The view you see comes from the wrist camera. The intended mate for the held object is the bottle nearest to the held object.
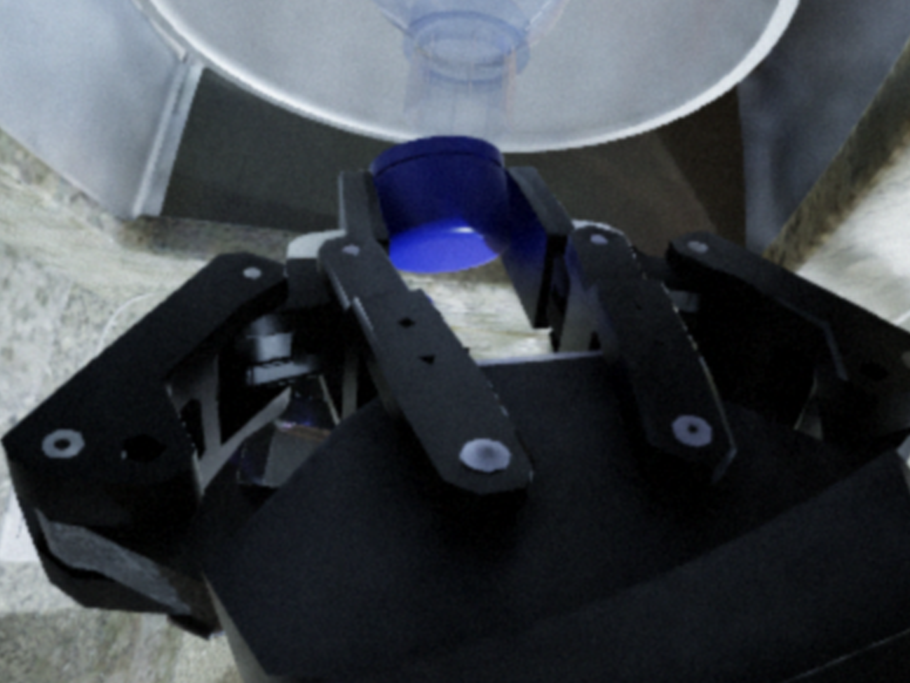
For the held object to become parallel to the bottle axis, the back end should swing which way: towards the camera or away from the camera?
Away
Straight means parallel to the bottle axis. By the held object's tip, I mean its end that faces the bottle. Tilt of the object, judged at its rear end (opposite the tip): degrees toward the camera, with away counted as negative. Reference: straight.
2°
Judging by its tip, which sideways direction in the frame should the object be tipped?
Right
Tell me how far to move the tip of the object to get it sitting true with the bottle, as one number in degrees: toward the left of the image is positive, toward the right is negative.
-13°
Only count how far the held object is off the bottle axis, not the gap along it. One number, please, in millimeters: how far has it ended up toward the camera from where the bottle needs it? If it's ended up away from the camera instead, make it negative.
-5 mm
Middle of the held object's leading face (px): (436, 167)
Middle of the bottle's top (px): (457, 124)
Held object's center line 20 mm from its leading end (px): (444, 247)
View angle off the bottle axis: 63 degrees
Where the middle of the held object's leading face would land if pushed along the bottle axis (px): (440, 131)
